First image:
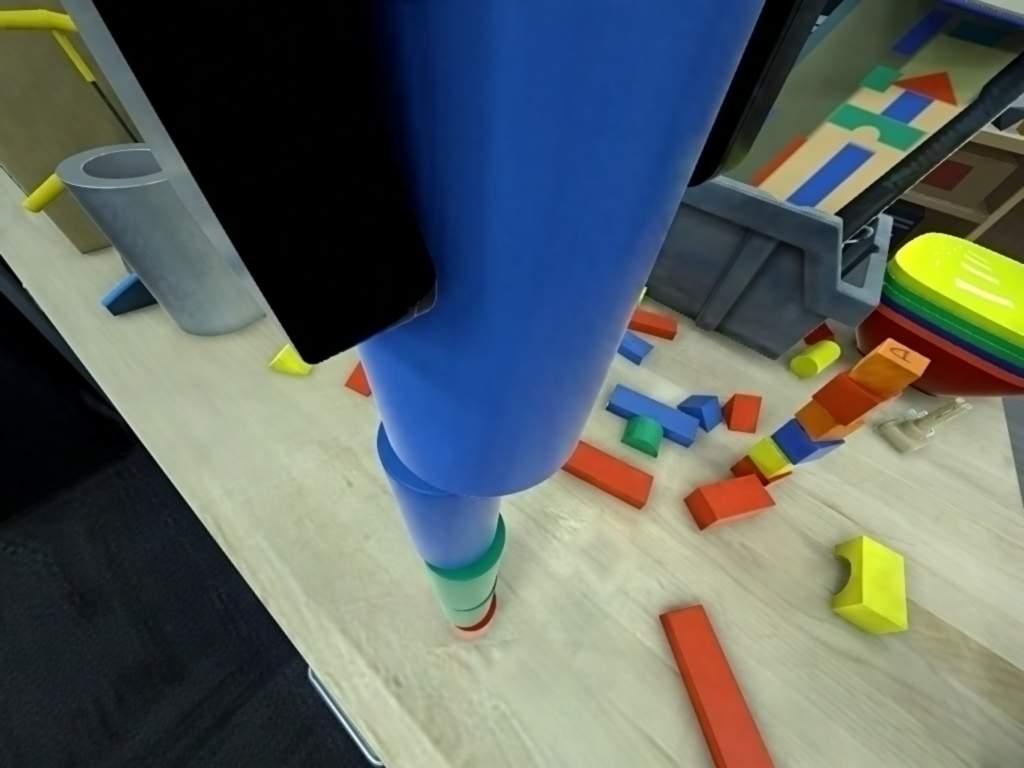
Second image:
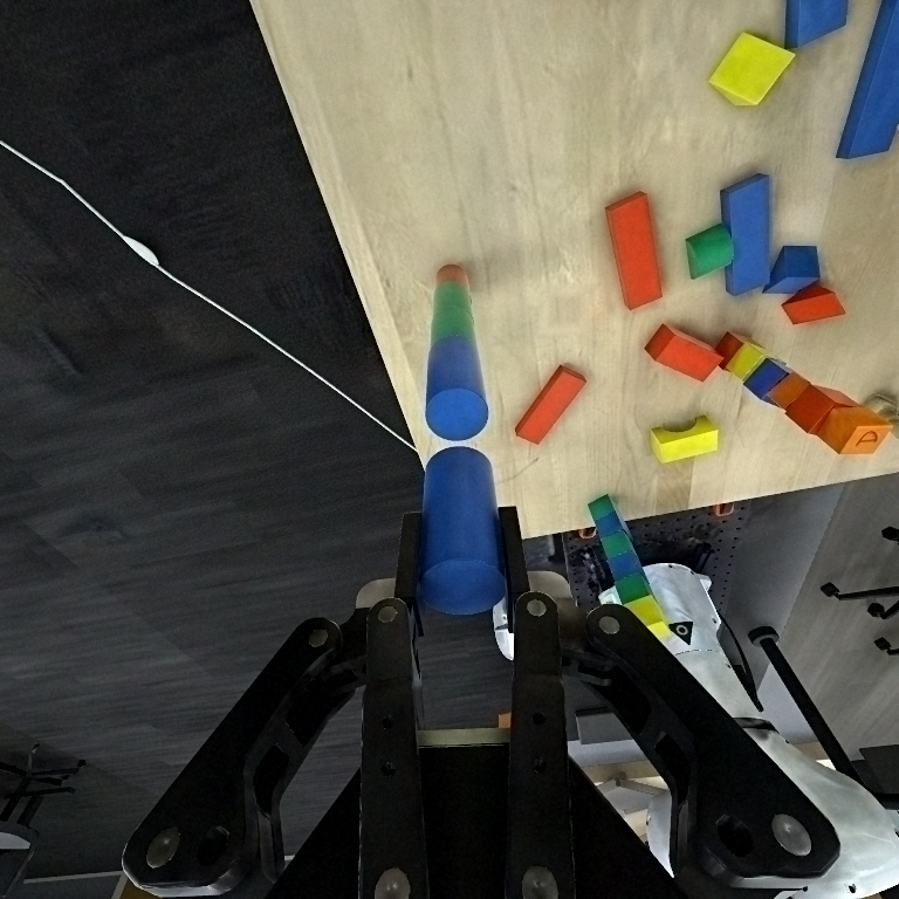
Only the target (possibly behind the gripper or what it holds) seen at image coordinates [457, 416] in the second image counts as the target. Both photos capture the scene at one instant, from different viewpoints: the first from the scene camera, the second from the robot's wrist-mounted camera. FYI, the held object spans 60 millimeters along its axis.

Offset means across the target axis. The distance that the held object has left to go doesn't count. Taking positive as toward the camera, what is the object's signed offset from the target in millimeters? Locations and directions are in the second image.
-13 mm

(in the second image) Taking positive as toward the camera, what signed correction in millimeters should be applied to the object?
+13 mm

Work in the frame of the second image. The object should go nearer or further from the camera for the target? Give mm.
Nearer, 13 mm.

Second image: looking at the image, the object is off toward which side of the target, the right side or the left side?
the left side

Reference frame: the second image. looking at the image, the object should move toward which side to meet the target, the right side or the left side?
the right side

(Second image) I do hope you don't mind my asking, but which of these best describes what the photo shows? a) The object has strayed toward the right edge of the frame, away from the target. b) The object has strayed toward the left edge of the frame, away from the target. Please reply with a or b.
b
